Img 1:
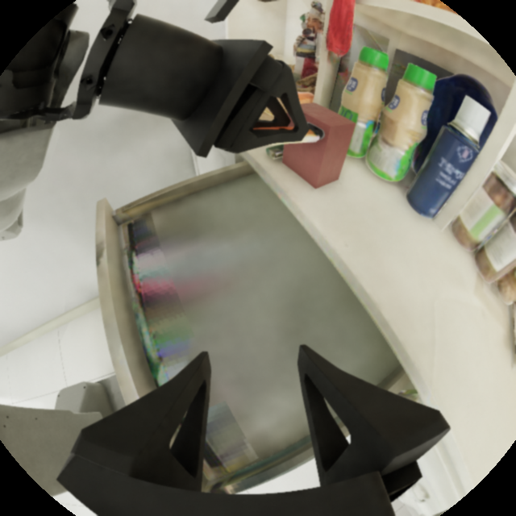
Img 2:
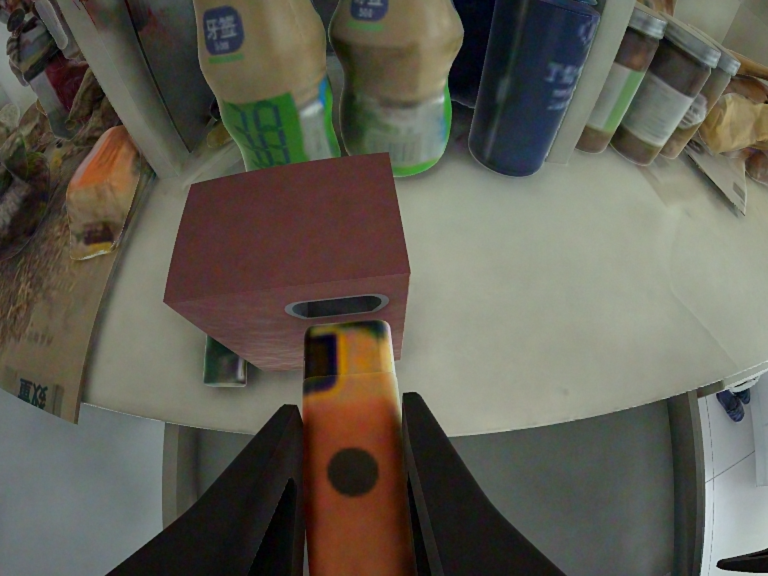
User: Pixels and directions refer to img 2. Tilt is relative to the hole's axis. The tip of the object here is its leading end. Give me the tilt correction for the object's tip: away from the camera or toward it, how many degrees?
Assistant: Toward the camera, 9.3°
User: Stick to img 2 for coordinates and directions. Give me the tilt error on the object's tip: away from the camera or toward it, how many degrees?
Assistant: Away from the camera, 9.3°
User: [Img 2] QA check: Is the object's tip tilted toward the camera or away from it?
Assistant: The tip is tilted 9.3° away from the camera.
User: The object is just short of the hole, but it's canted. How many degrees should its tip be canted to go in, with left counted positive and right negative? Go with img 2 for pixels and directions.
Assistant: +2.0°
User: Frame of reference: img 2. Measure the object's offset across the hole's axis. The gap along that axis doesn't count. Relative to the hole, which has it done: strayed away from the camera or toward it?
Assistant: away
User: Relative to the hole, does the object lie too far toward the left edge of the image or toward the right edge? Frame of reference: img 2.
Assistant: It lies too far toward the right edge.
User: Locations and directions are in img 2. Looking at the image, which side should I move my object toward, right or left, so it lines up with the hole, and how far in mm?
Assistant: Left, 2.2 mm
